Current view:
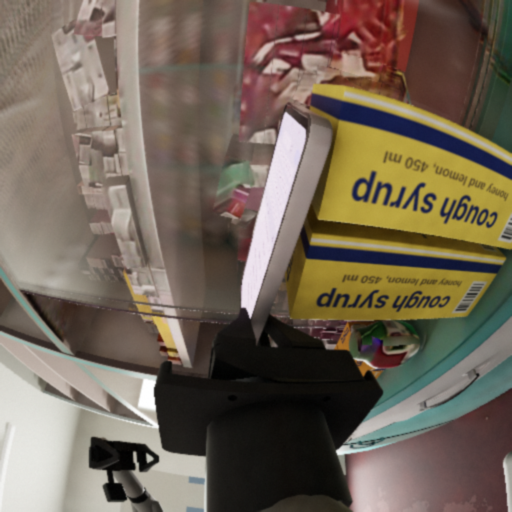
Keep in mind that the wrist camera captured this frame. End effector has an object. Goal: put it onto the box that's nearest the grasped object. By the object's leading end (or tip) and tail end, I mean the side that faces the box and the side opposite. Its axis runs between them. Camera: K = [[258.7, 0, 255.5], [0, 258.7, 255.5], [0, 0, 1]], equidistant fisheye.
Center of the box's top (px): (293, 248)
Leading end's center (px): (277, 239)
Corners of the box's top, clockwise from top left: (295, 183), (312, 232), (289, 319), (282, 257)
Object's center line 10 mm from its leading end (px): (262, 237)
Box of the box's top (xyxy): [282, 183, 312, 319]
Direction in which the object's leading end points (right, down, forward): [0.98, 0.14, 0.15]
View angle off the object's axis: 77°
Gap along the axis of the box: 13 mm
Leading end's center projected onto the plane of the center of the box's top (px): (296, 241)

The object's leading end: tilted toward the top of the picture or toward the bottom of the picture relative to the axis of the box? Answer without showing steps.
Down

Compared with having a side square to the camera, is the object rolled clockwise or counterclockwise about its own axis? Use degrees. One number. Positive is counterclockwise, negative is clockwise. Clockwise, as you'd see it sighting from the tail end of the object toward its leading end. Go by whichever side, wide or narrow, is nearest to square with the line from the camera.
-34

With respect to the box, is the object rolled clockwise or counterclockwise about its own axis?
Clockwise

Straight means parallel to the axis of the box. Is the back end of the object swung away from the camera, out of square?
No

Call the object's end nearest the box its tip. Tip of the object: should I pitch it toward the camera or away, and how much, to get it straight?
Toward, 6°

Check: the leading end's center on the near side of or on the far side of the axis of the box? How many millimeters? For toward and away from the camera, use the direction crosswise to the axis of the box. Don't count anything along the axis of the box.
Hard to tell from this view: somewhere between 16 mm to the near side and 0 mm. A closer look or another angle would help.
